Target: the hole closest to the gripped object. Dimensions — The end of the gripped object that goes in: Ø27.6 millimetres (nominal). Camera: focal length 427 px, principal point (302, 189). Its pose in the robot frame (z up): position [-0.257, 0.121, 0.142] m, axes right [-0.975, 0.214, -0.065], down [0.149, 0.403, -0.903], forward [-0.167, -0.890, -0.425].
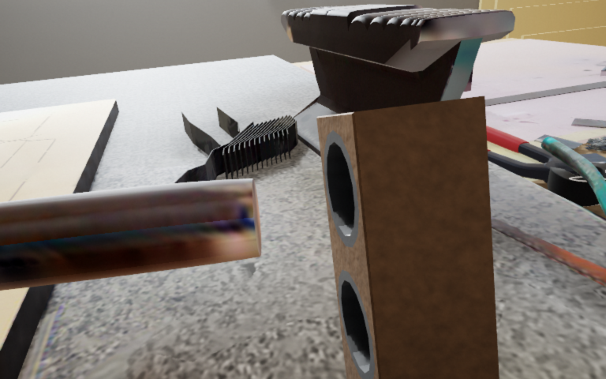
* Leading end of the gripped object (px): (258, 217)
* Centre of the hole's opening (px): (339, 189)
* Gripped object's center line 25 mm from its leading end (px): (180, 225)
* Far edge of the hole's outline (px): (328, 191)
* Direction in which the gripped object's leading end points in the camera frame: [0.99, -0.10, 0.07]
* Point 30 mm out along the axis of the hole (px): (242, 204)
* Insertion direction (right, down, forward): [0.97, -0.15, 0.17]
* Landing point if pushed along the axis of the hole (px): (332, 205)
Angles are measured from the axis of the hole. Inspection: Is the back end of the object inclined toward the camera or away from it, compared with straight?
The back end is inclined 6° away from the camera.
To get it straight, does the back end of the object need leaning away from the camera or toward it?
Toward the camera
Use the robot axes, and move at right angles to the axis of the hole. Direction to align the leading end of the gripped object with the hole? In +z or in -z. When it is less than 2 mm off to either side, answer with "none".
+z
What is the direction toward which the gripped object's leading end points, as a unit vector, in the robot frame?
[-0.99, 0.11, 0.00]
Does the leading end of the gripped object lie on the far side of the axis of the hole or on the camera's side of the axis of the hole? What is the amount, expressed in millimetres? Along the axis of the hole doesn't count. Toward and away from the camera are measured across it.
12 mm to the far side
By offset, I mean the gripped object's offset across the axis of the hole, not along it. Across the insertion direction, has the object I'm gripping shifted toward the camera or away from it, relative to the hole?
It has shifted away from the camera.
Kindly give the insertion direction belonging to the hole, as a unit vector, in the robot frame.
[-1.00, 0.00, 0.00]
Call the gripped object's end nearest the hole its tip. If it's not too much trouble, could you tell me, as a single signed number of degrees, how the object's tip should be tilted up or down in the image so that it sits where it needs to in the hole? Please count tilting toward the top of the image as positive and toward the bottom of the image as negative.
+3°
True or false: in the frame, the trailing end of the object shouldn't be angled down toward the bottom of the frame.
False
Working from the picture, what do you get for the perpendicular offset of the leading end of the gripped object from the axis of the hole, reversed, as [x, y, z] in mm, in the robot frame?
[0.0, 8.8, 9.8]
